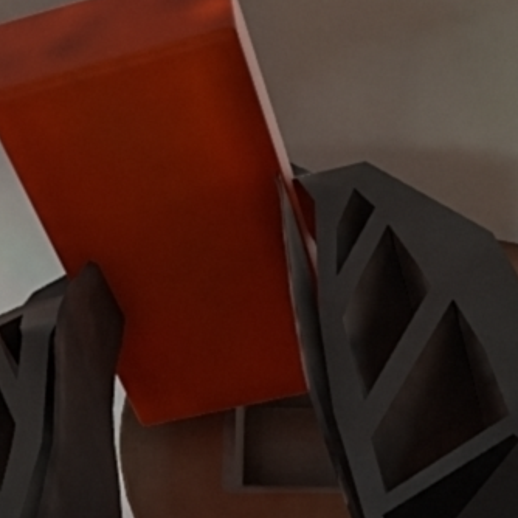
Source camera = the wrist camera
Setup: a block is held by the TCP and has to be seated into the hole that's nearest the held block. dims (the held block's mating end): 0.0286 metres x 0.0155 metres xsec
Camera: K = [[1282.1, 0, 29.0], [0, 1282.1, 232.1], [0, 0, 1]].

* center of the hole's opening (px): (347, 429)
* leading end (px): (240, 368)
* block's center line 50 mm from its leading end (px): (133, 87)
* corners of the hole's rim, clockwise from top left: (237, 372), (458, 372), (467, 490), (234, 485)
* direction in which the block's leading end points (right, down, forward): [0.35, 0.71, 0.62]
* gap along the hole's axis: 6.5 mm
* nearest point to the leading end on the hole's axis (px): (346, 409)
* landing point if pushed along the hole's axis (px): (244, 389)
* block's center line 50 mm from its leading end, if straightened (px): (199, 157)
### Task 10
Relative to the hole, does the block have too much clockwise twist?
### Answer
No.
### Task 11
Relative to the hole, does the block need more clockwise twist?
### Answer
Yes.
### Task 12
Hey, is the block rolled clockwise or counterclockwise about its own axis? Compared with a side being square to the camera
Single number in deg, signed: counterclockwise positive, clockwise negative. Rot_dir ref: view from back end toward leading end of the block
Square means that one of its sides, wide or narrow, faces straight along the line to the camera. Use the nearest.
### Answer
-10
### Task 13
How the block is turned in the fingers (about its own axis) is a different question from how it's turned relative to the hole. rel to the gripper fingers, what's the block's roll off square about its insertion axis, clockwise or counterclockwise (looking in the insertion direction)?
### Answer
counterclockwise
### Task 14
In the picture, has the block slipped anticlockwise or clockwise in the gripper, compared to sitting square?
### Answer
anticlockwise
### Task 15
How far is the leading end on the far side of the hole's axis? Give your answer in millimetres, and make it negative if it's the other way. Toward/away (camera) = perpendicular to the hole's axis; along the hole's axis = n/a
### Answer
7.5
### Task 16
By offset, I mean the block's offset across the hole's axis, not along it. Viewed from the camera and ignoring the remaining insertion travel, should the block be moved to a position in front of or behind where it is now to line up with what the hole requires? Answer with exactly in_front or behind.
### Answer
in_front
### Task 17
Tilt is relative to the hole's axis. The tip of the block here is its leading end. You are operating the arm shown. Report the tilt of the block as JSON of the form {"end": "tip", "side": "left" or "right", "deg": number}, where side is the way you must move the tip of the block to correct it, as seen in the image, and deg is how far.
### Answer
{"end": "tip", "side": "left", "deg": 8}
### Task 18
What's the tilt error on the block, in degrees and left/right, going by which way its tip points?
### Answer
8° right
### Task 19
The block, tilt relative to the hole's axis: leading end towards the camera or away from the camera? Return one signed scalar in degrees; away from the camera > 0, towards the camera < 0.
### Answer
-15
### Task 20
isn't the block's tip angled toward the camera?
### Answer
yes
